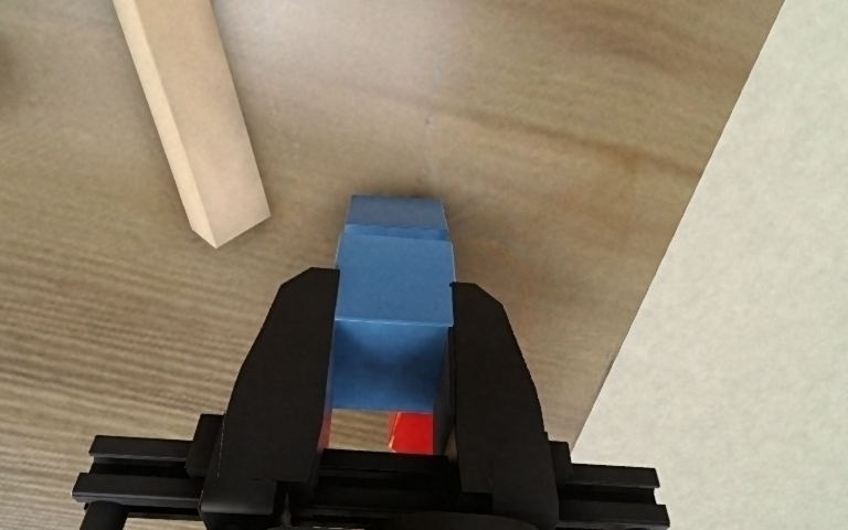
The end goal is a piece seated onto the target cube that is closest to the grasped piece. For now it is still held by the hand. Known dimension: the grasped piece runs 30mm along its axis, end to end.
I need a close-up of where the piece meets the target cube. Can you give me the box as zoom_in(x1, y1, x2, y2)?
zoom_in(270, 160, 570, 460)
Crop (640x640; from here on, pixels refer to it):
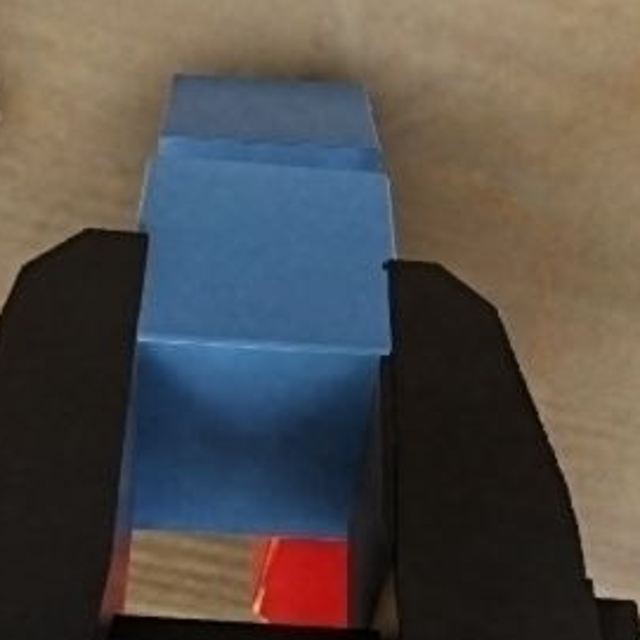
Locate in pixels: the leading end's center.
(260, 259)
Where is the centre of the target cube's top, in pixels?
(264, 246)
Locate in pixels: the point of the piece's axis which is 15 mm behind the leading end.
(256, 346)
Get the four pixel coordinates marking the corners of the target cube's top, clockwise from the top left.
(157, 135), (382, 148), (362, 348), (152, 339)
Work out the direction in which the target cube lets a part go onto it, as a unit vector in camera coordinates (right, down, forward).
[-0.05, -0.40, 0.91]
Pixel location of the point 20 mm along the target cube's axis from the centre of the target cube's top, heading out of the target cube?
(264, 316)
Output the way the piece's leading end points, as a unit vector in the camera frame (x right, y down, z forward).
[-0.01, -0.61, 0.79]
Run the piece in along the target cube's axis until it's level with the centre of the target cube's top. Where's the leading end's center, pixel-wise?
(260, 199)
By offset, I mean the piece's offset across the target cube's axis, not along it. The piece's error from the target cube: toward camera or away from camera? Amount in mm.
Toward camera, 7 mm.
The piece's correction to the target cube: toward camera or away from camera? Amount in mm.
Away from camera, 7 mm.
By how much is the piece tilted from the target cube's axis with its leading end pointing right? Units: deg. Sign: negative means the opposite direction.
1.5
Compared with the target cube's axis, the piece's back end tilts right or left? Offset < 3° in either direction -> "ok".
ok
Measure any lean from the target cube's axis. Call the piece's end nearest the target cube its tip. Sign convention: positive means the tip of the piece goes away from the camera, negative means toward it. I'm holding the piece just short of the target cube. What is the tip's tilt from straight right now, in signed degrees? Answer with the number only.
-14.1
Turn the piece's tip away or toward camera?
away
